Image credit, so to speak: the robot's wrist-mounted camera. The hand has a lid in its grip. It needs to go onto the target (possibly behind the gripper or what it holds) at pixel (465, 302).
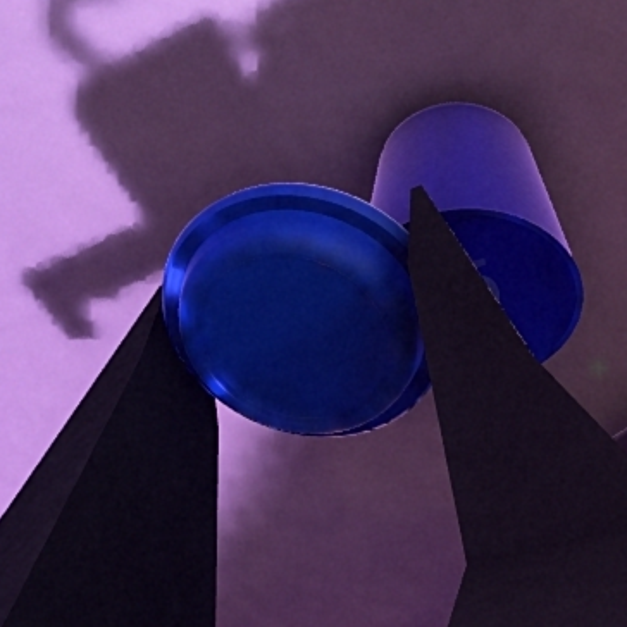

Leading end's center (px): (304, 310)
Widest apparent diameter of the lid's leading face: 291 px
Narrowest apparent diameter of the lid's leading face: 239 px
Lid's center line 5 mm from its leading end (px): (295, 331)
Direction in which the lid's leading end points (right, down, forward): [0.24, -0.43, 0.87]
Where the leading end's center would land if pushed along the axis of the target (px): (307, 281)
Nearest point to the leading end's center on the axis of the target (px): (468, 332)
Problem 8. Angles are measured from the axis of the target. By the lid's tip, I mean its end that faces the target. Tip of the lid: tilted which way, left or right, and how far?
7.2° to the right
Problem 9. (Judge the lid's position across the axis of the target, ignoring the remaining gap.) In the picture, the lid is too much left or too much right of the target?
Too much left
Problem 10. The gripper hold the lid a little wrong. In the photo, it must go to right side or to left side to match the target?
Right side
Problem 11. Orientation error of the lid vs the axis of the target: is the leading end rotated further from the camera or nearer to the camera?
Further
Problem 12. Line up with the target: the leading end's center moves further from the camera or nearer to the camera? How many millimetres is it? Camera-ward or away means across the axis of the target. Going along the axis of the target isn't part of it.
Further, 2.7 mm
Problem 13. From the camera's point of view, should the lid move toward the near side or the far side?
Toward the far side.
